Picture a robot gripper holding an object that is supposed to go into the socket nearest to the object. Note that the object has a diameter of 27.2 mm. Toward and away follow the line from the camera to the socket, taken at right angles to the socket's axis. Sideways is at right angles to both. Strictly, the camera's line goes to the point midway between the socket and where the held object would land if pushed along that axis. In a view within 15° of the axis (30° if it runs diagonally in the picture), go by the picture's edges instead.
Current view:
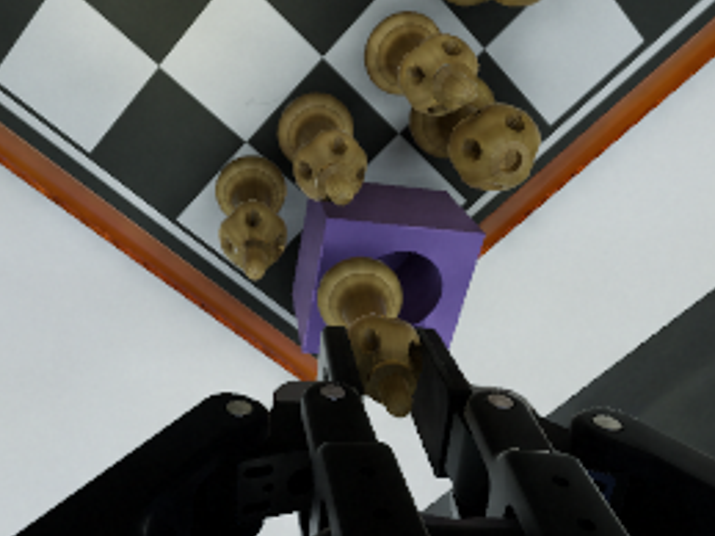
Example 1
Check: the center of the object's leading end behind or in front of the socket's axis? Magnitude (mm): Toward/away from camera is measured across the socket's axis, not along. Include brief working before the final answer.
Leading end at (358, 294), socket at (398, 291)
Gap along the axis ≈ 5.5 mm
Pushed straight in, it lands at (355, 286)
Its miss has a component of 21.4 px toward the viewer
Scale that way ≈ 2.55 px/mm
Offset = 21.4 / 2.55 = 8.4 mm
So: in front, 8.4 mm
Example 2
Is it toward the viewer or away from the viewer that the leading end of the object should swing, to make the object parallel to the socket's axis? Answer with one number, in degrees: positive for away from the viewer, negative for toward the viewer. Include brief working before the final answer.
If it were straight, the object would be seen about 31° from end-on
It's seen about 23° from end-on
Its rear end leans 31 - 23 = 8° toward the viewer, so its leading end points away from the viewer
So: -8
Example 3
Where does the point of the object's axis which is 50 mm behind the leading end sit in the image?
(385, 369)
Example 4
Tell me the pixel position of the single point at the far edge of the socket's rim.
(412, 325)
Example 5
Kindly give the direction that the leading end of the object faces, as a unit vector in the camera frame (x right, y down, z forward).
[0.00, -0.34, 0.94]
